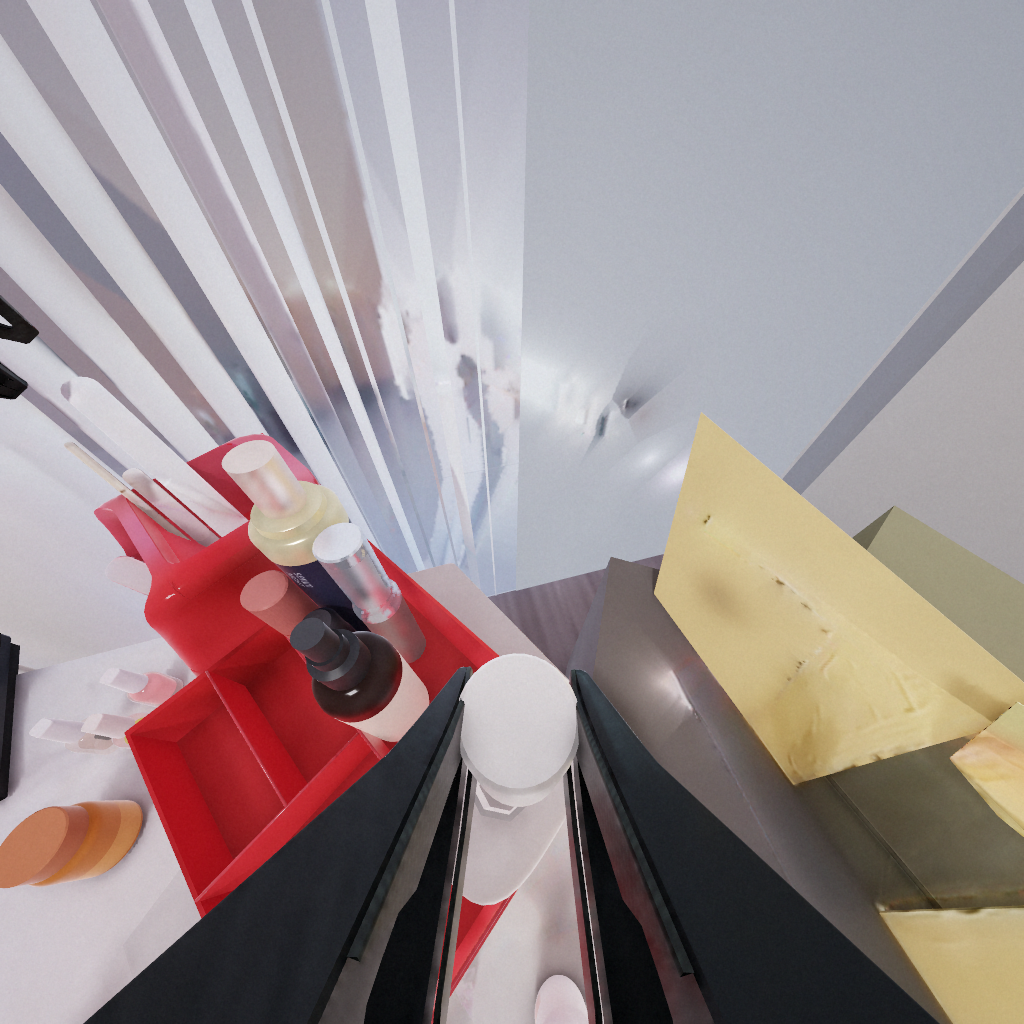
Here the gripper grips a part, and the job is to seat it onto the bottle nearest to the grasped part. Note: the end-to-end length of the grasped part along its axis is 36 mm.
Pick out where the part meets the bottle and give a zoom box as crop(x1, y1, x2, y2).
crop(400, 670, 610, 880)
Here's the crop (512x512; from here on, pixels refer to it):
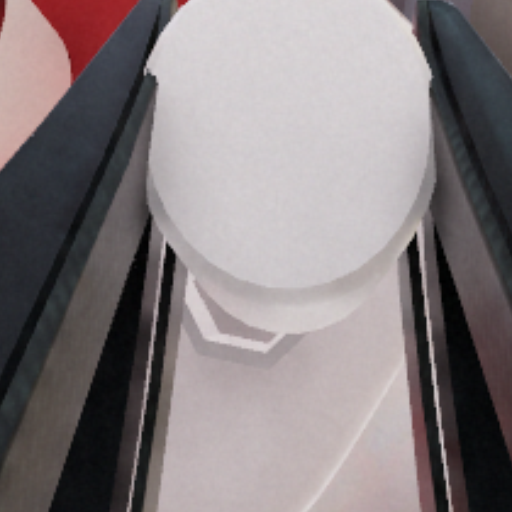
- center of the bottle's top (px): [249, 253]
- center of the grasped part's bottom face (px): [288, 184]
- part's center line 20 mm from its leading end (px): [287, 149]
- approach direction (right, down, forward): [0.00, 0.62, 0.78]
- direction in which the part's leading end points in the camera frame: [0.02, 0.66, 0.75]
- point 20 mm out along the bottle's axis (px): [243, 243]
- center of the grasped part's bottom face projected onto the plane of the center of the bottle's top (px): [287, 193]
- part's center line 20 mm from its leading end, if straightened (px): [290, 160]
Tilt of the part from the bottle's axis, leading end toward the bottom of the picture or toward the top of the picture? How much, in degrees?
3° down
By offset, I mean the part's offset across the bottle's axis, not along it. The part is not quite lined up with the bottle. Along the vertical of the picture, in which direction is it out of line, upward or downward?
Upward
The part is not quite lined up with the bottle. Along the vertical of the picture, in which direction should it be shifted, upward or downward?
Downward
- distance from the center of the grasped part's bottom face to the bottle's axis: 7.5 mm
